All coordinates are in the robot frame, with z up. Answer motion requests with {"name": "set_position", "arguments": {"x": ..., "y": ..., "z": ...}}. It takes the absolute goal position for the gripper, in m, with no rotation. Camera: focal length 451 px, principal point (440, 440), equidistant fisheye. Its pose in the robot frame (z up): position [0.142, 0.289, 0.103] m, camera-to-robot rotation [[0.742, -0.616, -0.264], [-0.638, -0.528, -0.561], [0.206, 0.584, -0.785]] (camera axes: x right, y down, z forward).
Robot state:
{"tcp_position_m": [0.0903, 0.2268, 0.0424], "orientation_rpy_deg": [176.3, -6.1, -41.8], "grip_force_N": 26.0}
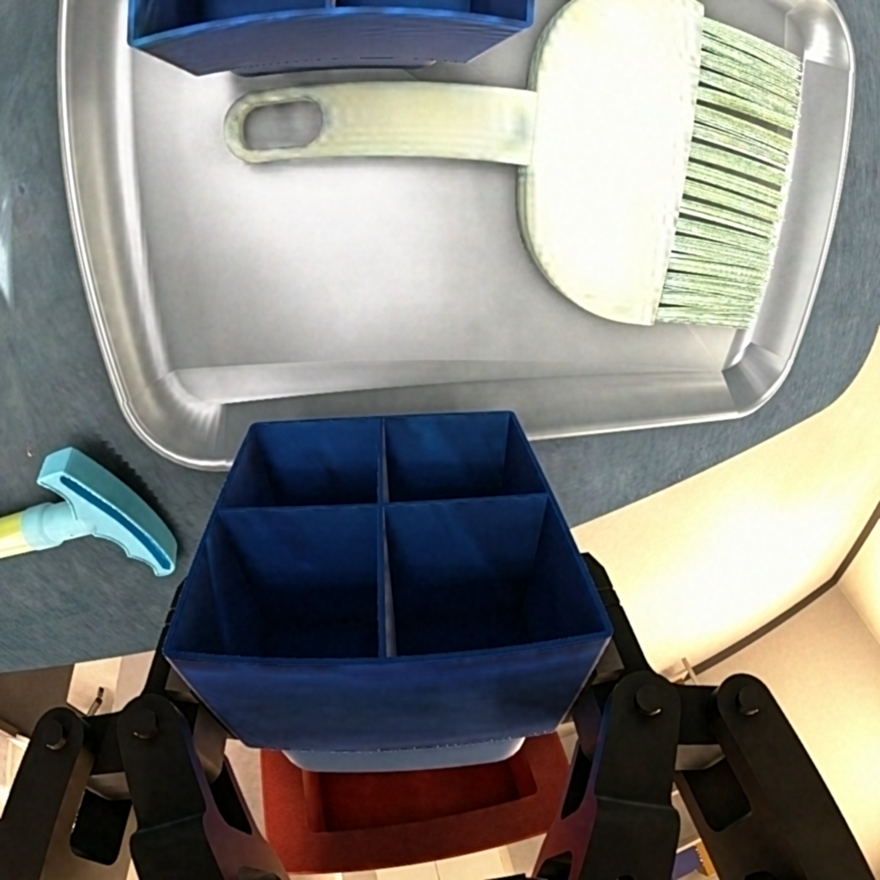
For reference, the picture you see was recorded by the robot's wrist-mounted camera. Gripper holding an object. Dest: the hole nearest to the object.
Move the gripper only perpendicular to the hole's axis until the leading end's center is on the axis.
{"name": "set_position", "arguments": {"x": 0.0898, "y": 0.2273, "z": 0.0509}}
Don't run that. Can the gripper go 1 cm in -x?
{"name": "set_position", "arguments": {"x": 0.0803, "y": 0.2268, "z": 0.0424}}
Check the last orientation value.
[176.3, -6.1, -41.8]
